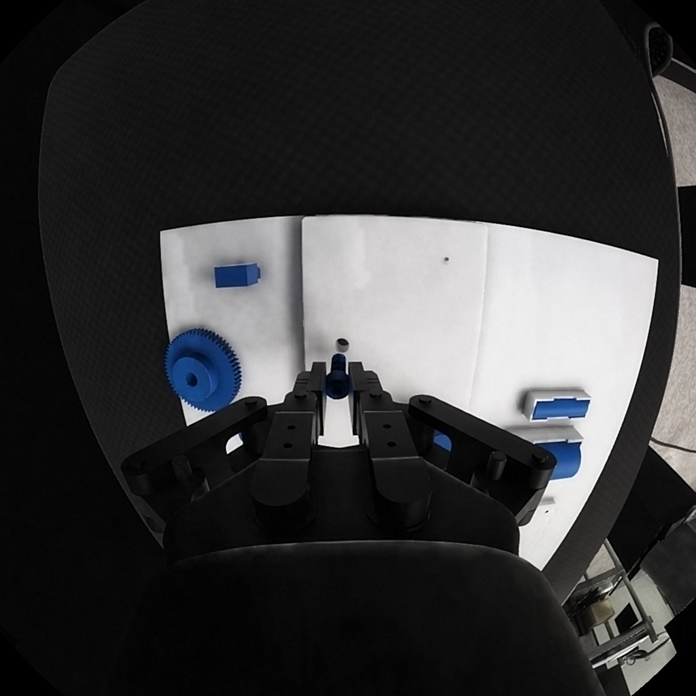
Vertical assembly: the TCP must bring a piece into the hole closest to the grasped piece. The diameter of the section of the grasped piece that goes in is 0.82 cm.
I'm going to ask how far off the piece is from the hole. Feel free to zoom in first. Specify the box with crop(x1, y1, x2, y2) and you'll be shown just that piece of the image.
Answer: crop(290, 320, 390, 420)
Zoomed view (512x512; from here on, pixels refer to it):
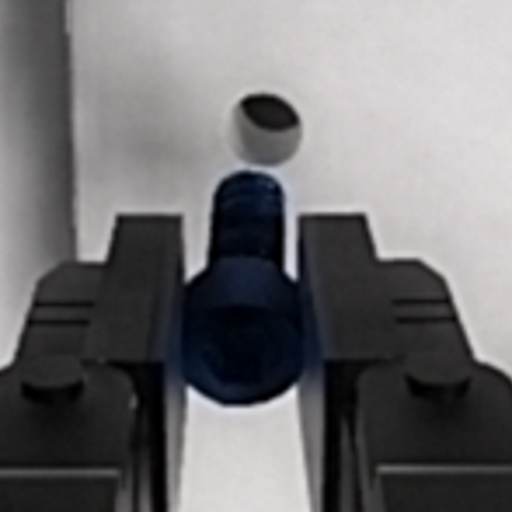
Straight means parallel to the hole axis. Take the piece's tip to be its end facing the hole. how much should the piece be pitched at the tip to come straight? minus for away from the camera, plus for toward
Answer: -10°
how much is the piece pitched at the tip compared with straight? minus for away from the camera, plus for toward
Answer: +10°
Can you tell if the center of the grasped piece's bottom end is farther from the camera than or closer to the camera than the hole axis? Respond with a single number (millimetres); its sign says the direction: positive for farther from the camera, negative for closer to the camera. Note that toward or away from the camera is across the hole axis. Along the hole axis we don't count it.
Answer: 4.3
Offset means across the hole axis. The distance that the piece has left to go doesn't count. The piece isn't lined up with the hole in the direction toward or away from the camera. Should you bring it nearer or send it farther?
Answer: Nearer
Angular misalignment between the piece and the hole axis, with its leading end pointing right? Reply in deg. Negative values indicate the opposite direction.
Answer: -9
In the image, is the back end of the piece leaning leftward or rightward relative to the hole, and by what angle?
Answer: Rightward, 9°
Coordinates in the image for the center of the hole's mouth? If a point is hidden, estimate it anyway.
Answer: [262, 130]
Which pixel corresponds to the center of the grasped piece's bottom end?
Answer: [249, 199]
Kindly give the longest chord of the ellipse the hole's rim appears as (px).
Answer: 78 px
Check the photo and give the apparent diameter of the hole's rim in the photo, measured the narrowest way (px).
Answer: 73 px
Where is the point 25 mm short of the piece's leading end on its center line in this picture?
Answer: [241, 337]
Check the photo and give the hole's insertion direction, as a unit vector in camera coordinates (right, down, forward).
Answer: [0.10, -0.31, 0.95]
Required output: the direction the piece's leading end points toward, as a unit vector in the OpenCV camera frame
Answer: [0.01, -0.50, 0.86]
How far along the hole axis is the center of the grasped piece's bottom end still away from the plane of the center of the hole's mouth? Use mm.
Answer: 11.0 mm
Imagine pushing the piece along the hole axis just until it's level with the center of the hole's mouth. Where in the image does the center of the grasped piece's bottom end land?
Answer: [261, 167]
